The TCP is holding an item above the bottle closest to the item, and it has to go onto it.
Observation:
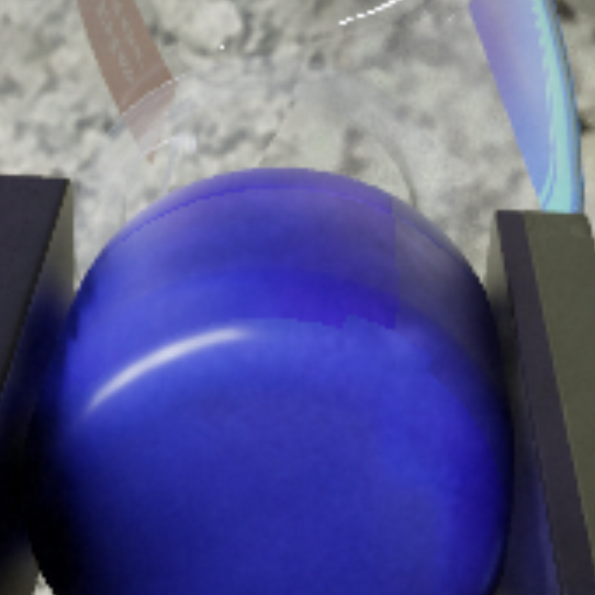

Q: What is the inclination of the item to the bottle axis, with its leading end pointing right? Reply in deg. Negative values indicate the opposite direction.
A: +1
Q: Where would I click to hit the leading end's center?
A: x=282, y=363
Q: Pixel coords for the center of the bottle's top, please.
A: x=266, y=255
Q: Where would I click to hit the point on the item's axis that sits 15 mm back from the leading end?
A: x=272, y=494
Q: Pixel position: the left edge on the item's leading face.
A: x=65, y=347
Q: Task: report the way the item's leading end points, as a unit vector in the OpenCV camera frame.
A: [0.01, -0.33, 0.95]
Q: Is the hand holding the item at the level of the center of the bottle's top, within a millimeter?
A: No
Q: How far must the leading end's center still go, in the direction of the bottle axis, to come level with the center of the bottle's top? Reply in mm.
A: 18.3 mm
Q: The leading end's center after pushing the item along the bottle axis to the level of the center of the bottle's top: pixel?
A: x=289, y=254
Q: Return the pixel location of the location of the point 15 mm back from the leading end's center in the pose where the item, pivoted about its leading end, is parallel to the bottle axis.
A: x=275, y=486
